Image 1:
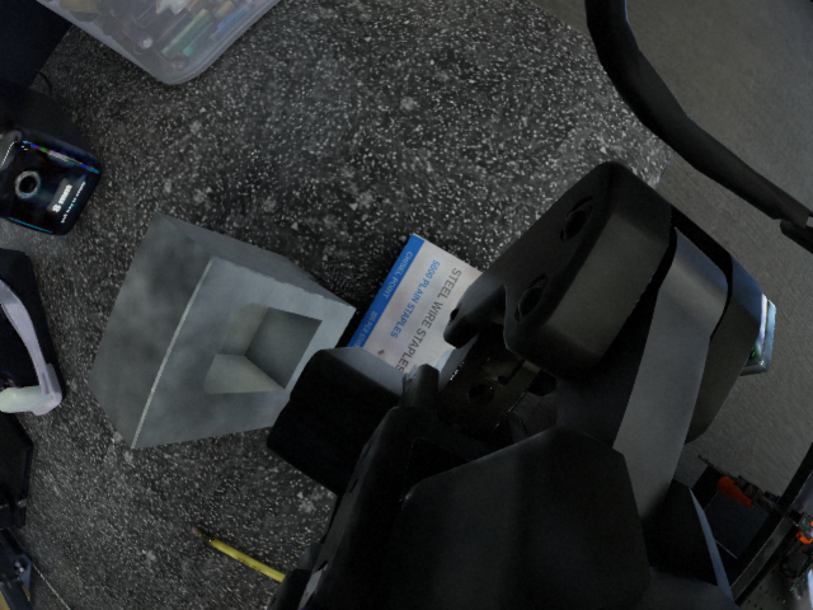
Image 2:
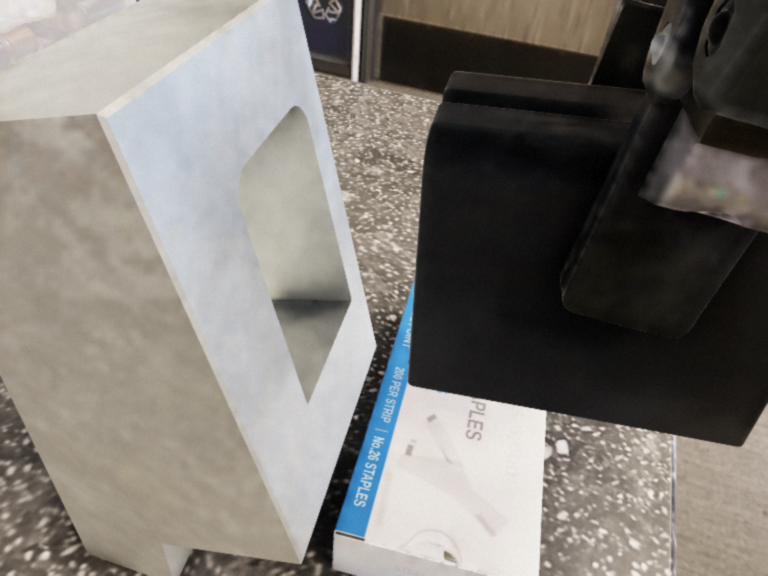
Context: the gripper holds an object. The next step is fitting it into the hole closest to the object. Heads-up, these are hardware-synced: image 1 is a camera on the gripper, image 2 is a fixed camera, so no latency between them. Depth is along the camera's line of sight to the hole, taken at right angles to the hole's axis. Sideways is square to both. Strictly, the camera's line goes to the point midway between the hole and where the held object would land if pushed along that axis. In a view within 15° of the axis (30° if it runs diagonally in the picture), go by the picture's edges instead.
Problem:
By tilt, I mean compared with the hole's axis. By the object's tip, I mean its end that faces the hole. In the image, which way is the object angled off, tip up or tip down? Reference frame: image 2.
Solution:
Tip up
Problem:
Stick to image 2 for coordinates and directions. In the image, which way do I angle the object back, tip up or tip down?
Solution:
Tip down
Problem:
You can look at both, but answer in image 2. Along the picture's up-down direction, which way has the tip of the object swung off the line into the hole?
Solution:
Upward
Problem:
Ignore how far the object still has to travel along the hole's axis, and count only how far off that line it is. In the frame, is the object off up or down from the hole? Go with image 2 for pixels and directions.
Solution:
up
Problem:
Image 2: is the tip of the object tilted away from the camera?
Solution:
no
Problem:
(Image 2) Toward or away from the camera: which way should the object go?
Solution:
Away from the camera
